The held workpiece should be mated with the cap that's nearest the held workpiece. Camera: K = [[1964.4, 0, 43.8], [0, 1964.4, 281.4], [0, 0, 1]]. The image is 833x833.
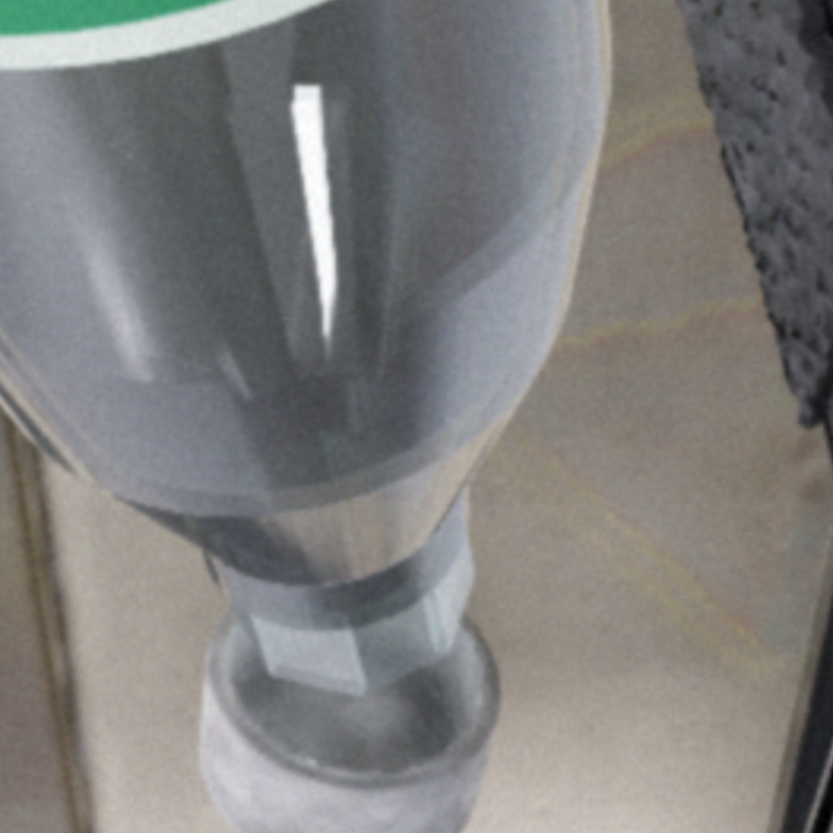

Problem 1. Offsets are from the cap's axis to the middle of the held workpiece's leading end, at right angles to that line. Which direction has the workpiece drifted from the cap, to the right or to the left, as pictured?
It has drifted to the left.
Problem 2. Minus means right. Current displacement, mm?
1 mm
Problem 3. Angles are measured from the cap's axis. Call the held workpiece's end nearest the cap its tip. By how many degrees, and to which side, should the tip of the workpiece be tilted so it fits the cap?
13.4° to the left
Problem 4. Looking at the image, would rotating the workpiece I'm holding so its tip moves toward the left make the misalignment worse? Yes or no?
No
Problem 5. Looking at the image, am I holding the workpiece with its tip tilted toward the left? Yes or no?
No
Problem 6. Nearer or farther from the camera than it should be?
farther
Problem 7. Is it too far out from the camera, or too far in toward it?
Too far out from the camera, 3 mm.
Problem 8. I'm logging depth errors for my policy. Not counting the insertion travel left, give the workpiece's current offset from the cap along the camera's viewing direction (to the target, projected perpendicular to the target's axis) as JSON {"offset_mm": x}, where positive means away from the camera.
{"offset_mm": 3}
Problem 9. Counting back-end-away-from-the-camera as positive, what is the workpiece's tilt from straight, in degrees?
-8.9 degrees
